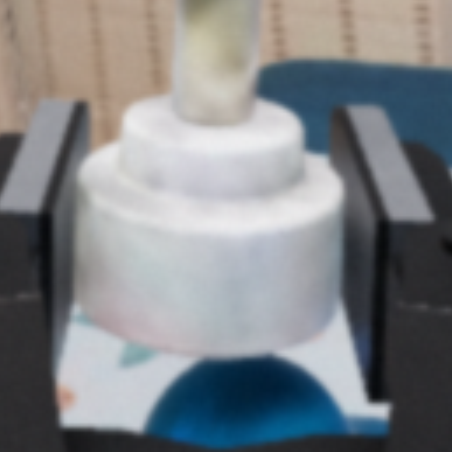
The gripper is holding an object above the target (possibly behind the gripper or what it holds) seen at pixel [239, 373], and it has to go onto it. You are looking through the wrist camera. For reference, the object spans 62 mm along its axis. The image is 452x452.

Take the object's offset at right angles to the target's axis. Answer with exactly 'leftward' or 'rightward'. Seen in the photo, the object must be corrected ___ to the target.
rightward
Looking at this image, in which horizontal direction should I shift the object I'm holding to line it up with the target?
To the right.
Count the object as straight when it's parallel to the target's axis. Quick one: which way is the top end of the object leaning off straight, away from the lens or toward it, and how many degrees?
Away from the lens, 7°
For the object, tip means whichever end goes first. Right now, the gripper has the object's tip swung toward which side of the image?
Left
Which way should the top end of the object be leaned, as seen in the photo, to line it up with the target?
Left
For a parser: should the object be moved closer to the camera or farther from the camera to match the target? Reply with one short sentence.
It should be moved closer to the camera.
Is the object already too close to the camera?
No
